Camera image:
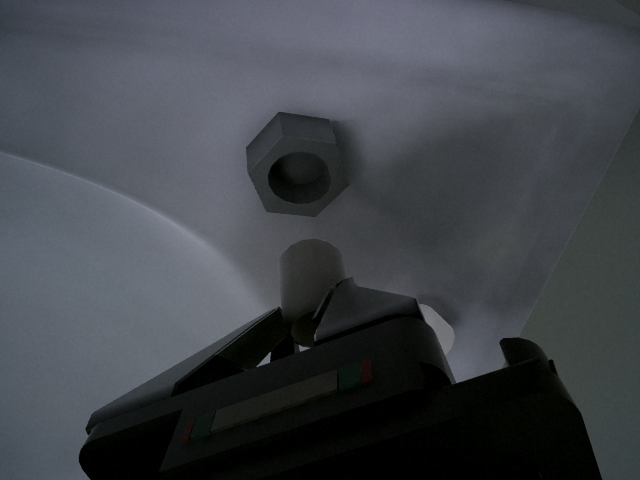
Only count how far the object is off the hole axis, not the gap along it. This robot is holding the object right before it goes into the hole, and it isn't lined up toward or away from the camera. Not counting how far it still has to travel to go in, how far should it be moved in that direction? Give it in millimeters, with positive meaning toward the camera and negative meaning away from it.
+12.2 mm

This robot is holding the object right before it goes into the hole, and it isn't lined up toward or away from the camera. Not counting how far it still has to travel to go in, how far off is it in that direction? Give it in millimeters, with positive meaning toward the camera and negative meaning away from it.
-12.2 mm
